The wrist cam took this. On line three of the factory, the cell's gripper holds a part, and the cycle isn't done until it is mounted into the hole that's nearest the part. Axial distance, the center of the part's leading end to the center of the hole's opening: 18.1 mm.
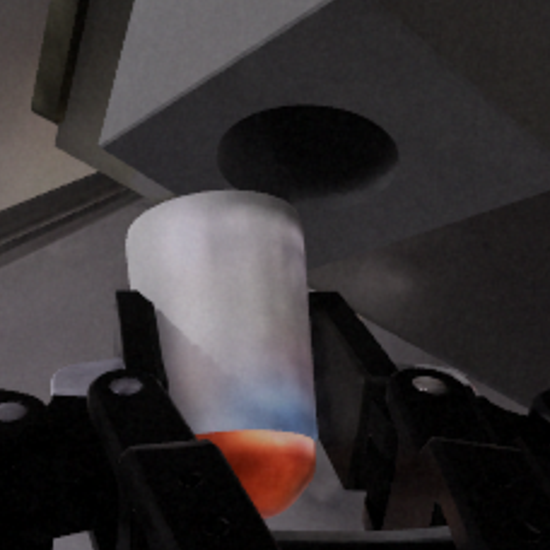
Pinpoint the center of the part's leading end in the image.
(211, 230)

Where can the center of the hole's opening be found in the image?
(304, 162)

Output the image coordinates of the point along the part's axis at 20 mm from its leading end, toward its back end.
(220, 321)

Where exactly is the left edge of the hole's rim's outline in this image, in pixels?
(216, 153)

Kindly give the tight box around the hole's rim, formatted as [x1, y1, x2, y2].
[216, 104, 398, 210]

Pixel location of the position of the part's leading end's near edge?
(215, 188)

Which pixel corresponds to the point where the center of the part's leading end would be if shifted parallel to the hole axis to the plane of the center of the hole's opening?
(224, 158)

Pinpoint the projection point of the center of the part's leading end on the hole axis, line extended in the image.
(294, 236)

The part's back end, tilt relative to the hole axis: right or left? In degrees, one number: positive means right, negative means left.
13

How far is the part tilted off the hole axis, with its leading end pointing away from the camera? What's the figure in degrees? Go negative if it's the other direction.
-5

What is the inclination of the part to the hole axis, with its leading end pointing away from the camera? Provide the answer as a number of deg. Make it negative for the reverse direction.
-5

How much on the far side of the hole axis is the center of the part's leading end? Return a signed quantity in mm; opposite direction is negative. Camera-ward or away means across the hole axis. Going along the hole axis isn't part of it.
2

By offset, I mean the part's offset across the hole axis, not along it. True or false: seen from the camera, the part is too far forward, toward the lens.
False
